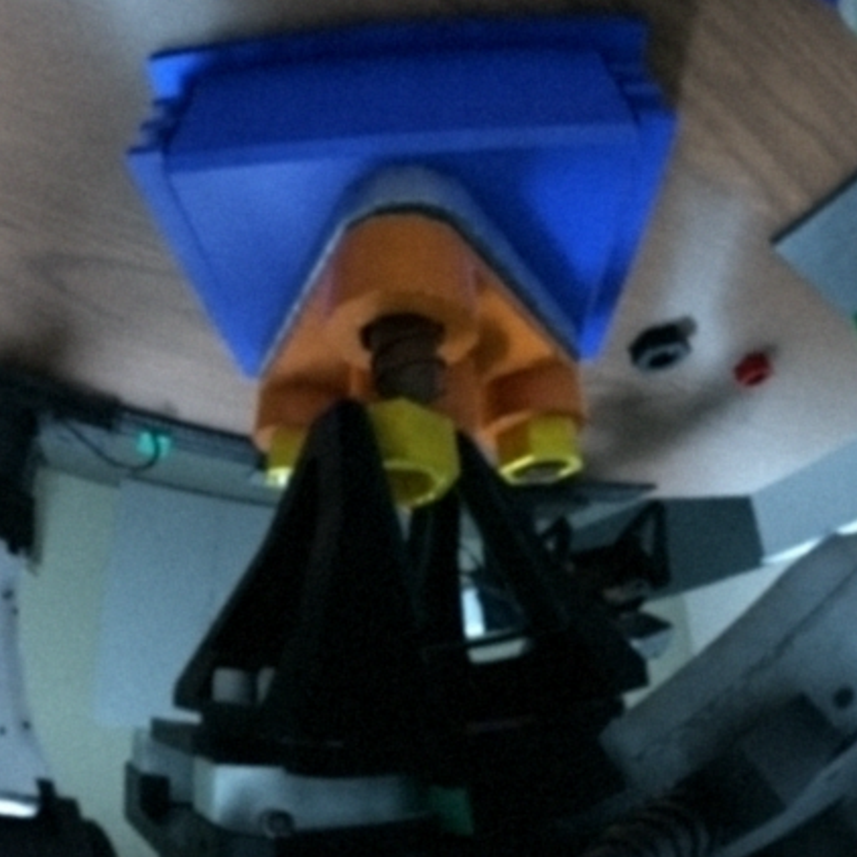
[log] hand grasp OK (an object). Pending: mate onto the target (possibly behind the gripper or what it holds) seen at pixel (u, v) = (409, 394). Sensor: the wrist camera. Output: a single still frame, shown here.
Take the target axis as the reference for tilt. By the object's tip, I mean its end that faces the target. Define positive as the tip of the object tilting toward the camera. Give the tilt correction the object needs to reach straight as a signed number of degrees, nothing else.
6
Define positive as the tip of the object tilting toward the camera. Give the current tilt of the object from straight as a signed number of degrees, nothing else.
-6
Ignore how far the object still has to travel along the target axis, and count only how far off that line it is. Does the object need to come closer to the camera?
Yes.
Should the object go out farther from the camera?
No
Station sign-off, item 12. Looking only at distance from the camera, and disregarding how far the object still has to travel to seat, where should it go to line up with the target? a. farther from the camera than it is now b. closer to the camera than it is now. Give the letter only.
b
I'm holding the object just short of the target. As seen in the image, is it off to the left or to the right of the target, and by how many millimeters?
To the left, 6 mm
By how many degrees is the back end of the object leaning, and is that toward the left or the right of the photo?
3°, toward the right.
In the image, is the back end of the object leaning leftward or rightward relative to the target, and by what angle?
Rightward, 3°
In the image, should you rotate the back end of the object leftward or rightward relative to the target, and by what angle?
Leftward, 3°
